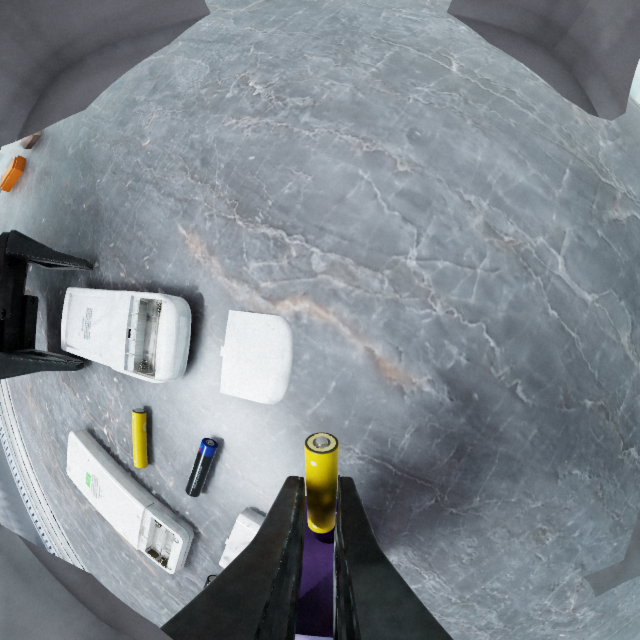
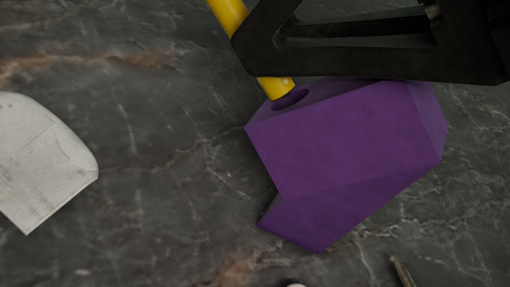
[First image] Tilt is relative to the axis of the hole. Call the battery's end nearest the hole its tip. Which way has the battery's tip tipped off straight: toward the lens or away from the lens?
Toward the lens, by 6°.
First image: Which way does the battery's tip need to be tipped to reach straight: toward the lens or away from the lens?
Away from the lens, by 6°.
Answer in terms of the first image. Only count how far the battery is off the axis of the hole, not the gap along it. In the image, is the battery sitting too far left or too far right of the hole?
Left
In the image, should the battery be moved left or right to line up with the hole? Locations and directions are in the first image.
Right
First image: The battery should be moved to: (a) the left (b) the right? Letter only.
b
